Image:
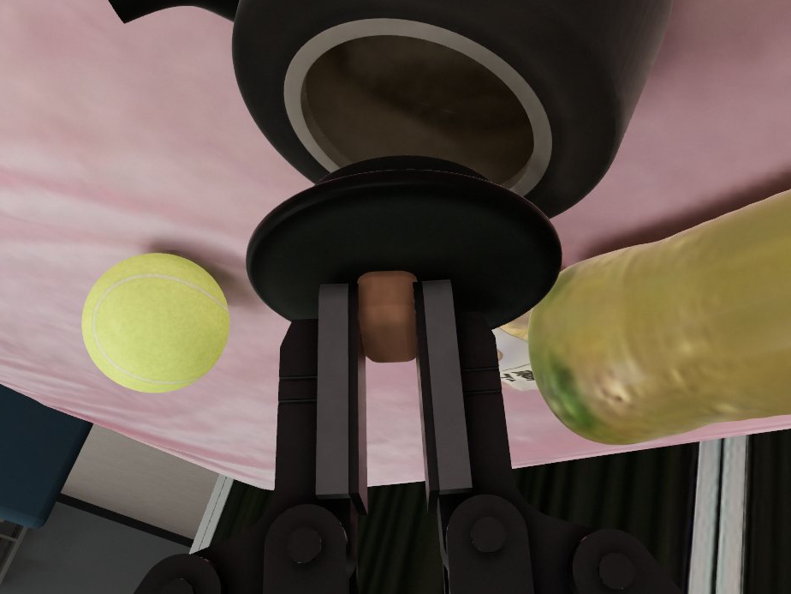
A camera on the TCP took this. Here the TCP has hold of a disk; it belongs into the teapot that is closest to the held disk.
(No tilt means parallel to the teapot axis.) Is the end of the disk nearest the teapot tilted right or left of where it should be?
left
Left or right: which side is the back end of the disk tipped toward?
Right
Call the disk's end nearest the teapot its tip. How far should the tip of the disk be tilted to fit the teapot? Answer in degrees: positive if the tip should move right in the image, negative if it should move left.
+15.4°
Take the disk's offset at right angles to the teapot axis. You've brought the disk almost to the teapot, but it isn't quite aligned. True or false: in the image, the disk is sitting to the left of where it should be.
False
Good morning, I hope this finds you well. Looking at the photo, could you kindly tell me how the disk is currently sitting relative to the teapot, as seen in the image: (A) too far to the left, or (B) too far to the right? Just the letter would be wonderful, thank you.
B
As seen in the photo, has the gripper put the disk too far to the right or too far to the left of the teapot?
It has put it too far to the right.
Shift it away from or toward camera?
Toward
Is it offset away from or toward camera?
Away
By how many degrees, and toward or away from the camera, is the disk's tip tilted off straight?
3.5 degrees, away from the camera.
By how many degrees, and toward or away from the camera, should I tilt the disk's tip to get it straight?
3.5 degrees, toward the camera.
